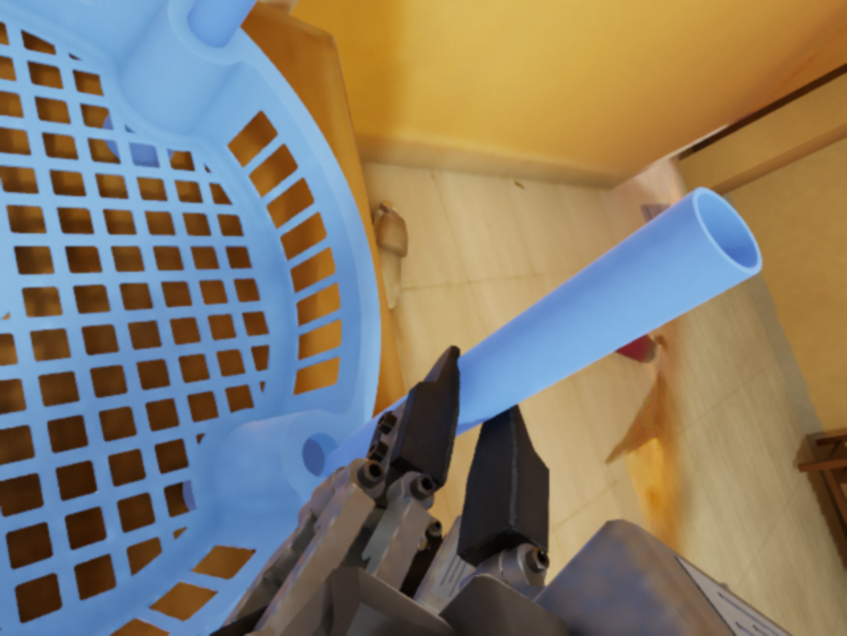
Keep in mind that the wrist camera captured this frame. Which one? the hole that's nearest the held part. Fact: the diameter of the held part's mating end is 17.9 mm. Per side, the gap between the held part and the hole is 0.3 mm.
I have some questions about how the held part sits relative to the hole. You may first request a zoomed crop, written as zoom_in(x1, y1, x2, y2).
zoom_in(310, 400, 450, 540)
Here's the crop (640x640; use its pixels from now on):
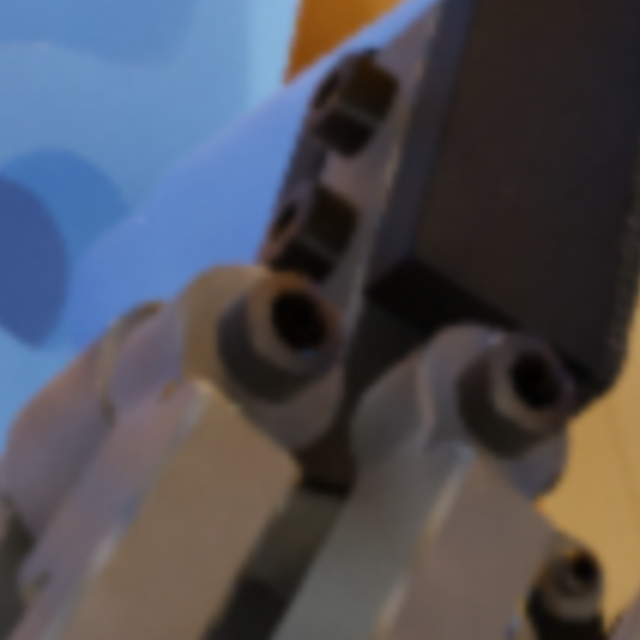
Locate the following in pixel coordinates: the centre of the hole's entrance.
(54, 249)
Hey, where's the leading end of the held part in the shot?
(150, 319)
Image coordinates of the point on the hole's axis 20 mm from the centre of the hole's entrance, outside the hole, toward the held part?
(176, 211)
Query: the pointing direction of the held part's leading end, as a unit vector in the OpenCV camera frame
[-0.53, 0.45, 0.72]
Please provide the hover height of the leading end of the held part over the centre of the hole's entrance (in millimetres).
3 mm
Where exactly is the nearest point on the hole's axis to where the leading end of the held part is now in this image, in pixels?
(71, 243)
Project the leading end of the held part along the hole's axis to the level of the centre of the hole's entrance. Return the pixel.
(132, 324)
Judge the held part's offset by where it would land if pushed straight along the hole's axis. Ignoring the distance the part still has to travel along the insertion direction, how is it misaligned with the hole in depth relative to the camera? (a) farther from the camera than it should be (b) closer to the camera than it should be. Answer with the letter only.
a
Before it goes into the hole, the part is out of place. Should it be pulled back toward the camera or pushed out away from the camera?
Pulled back
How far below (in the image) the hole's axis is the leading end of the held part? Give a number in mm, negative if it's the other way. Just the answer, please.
9
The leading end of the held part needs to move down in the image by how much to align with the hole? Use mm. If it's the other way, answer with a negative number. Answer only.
-9
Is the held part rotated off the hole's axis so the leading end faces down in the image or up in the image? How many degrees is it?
down, 9 deg
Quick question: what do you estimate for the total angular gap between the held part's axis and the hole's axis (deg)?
11 deg
